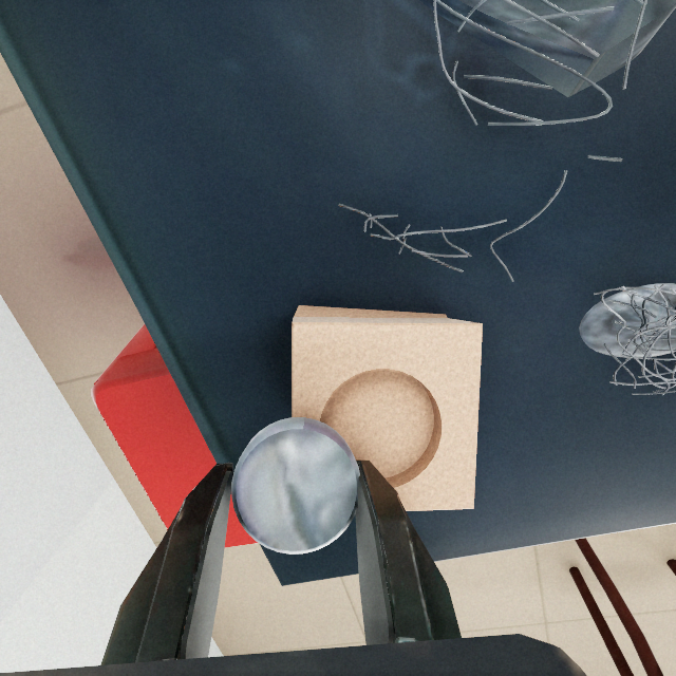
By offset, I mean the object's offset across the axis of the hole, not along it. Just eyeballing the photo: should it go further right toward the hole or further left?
It should go further right.
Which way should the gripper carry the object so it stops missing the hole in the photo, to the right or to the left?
It should carry it to the right.
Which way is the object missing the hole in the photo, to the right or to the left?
It's missing it to the left.
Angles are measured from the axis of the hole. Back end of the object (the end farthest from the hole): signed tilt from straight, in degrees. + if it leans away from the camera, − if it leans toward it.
-8°
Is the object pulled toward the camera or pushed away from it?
pushed
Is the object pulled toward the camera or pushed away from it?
pushed
